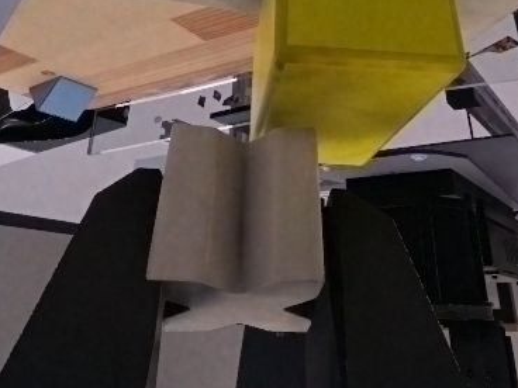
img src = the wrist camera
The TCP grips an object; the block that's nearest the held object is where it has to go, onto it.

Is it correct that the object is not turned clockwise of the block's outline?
Yes
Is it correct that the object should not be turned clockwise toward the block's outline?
No
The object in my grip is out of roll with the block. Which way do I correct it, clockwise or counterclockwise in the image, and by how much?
Clockwise, by 4°.
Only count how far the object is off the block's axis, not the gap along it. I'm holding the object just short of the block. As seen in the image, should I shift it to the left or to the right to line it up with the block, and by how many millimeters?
To the right, 16.2 mm
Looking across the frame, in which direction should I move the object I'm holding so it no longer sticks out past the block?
To the right.
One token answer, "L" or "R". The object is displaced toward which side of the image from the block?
L
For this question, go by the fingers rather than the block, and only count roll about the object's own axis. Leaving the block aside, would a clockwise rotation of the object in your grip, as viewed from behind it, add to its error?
No
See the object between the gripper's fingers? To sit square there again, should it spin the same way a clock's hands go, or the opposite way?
It should spin the same way as a clock's hands, by 5°.
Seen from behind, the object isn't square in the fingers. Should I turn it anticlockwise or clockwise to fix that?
clockwise
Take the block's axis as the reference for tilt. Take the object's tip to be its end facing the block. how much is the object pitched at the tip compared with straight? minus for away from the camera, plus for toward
-15°
